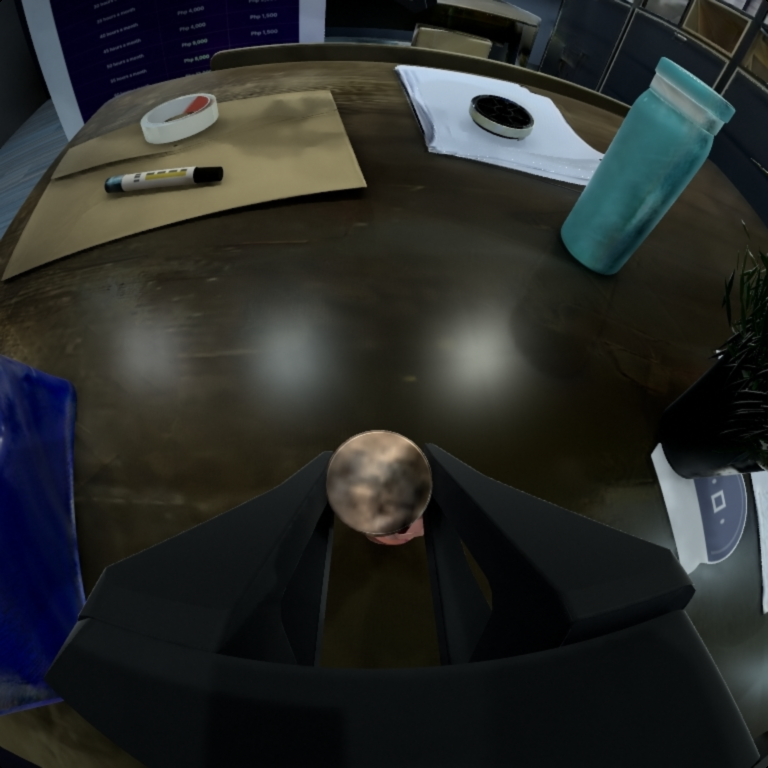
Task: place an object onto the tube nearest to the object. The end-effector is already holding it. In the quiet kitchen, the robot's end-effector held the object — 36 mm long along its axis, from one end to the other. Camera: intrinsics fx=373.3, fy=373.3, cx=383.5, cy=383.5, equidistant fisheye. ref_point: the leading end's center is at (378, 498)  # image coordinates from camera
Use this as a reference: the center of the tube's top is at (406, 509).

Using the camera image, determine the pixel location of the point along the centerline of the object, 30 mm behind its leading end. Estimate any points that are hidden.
(378, 484)
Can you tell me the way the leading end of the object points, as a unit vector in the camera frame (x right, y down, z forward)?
[-0.02, 0.41, 0.91]
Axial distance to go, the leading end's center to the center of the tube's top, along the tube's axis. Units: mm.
Unclear from nearly end-on: roughly 0 to 10 mm. A look from the side would help.
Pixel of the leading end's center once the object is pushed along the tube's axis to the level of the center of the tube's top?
(377, 499)
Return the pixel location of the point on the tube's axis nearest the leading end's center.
(408, 508)
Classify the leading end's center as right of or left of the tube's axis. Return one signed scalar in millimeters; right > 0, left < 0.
-10
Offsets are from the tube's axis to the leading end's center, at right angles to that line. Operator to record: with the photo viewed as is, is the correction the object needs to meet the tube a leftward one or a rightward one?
Rightward
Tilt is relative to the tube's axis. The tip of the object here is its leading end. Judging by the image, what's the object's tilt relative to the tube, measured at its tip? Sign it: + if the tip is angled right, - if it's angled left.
5°
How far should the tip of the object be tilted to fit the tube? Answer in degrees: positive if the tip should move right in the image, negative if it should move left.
-5°
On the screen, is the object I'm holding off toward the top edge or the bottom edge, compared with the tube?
top
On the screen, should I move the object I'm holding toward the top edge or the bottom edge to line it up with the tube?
bottom
